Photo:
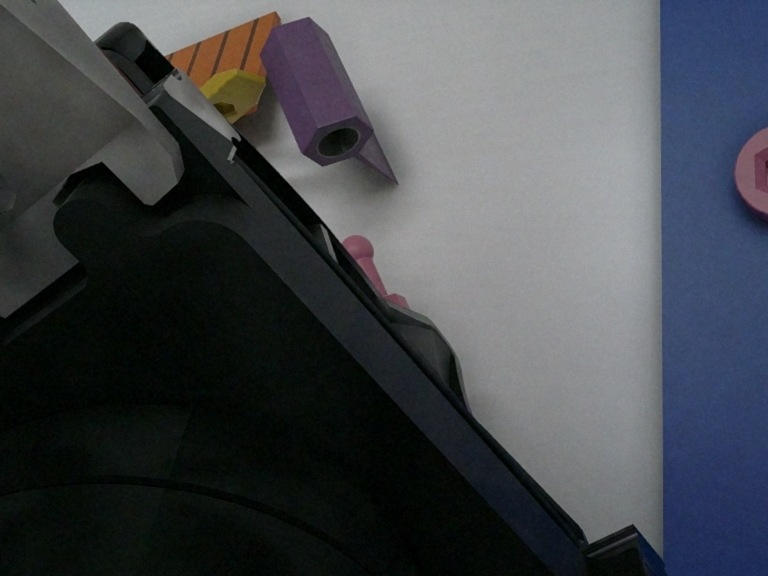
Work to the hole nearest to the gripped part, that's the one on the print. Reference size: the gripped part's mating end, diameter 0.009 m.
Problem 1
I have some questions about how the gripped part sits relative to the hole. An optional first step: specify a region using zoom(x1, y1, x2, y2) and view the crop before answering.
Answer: zoom(230, 130, 430, 330)
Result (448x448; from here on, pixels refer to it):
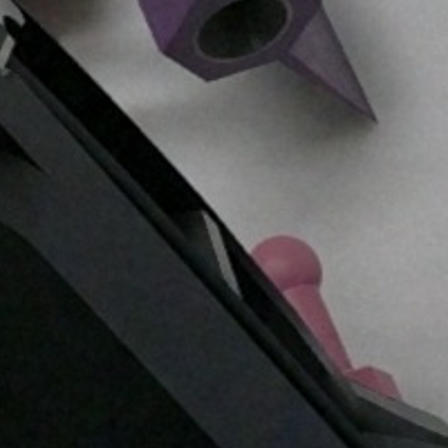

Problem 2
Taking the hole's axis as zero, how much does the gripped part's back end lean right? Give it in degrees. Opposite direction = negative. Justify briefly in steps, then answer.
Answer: Leading end at (268, 242)
10 mm back along its center line: (300, 315)
If it were straight, that would be at (300, 314)
The difference has a component of 0.2 px right
At about 8.94 px/mm, that's 0.2 / 8.94 = 0.0 mm
Its back end leans asin(0.0 / 10) = 0° that way
So: 0

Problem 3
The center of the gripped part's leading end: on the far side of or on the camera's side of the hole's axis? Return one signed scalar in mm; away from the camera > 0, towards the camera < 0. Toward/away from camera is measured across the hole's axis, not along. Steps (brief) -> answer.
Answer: Leading end at (268, 242), hole at (242, 28)
Gap along the axis ≈ 24.4 mm
Pushed straight in, it lands at (196, 75)
Its miss has a component of 25.0 px away from the camera
Scale that way ≈ 4.77 px/mm
Offset = 25.0 / 4.77 = 5.2 mm
So: 5.2

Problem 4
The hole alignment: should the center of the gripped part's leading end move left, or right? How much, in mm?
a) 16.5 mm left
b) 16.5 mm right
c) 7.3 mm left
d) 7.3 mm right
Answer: d
